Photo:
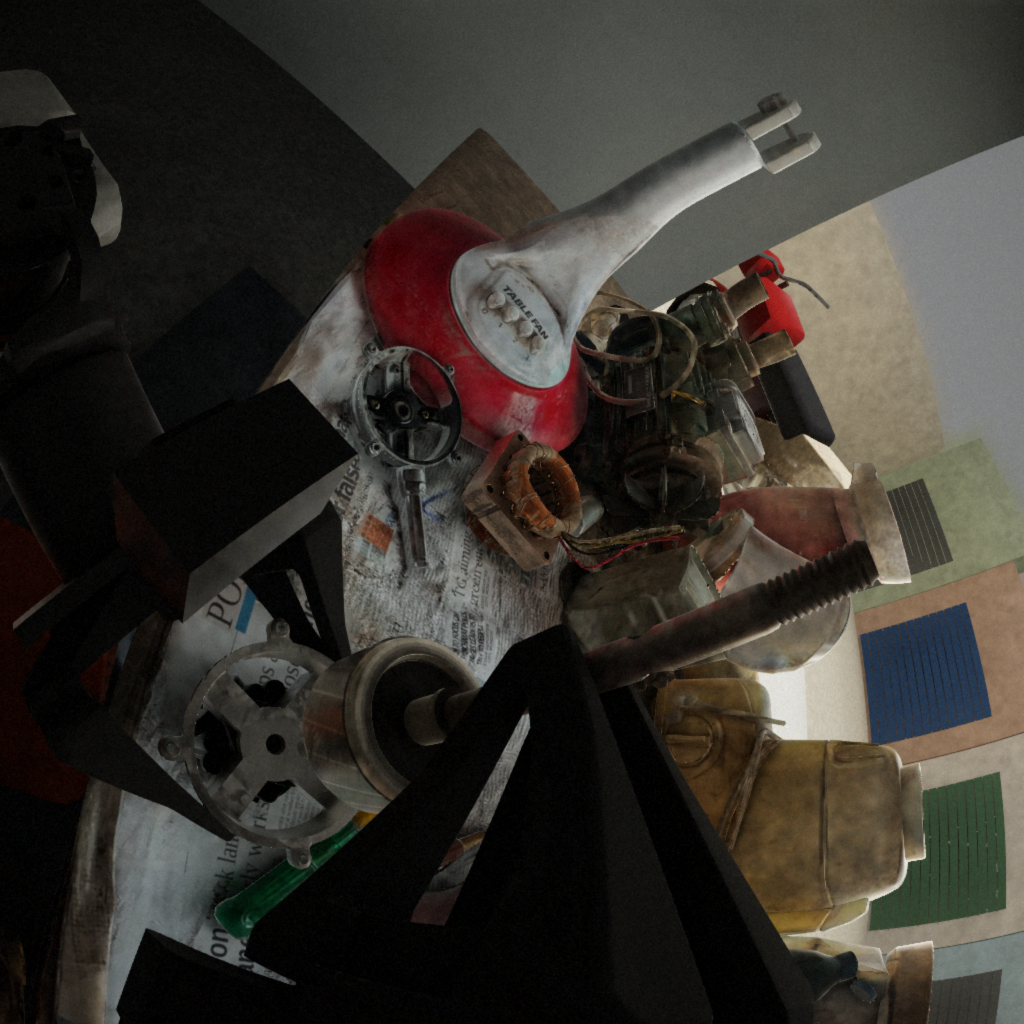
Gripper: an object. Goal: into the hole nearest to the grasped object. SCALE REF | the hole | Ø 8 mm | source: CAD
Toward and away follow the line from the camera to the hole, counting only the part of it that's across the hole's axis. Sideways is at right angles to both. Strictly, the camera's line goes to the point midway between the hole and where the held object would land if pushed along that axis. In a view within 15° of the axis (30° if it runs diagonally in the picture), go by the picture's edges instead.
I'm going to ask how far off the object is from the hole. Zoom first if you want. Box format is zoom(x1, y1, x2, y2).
zoom(250, 690, 380, 820)
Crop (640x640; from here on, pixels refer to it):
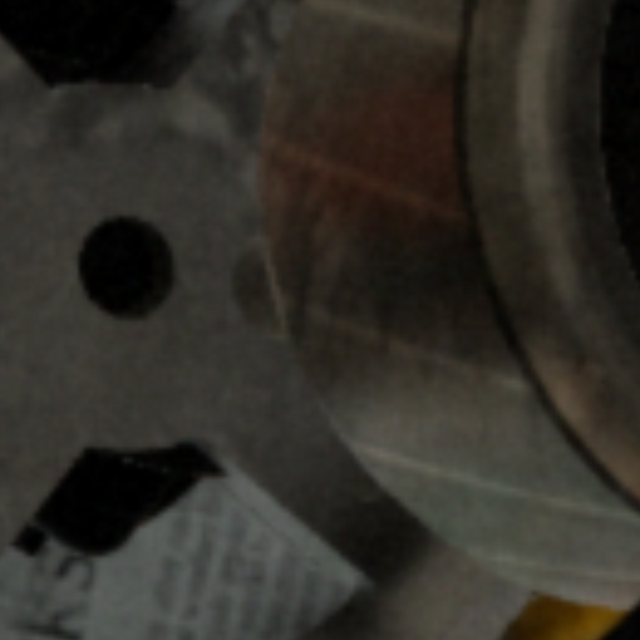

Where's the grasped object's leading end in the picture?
[282, 285]

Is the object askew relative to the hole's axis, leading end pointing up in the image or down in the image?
down

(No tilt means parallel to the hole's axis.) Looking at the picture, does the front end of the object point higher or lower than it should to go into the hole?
lower

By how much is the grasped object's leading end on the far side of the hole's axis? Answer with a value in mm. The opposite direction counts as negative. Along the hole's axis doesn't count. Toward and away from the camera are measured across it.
0

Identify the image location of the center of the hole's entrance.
[126, 267]

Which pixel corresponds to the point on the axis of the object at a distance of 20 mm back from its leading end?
[419, 258]

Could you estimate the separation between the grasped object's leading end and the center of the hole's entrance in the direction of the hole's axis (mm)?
30

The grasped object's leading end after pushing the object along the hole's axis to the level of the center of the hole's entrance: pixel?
[123, 264]

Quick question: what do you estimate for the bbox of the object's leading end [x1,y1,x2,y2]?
[232, 231, 331, 340]

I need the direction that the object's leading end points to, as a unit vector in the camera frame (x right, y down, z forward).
[-0.73, 0.43, 0.53]

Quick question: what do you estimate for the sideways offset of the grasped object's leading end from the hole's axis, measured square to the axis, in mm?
0
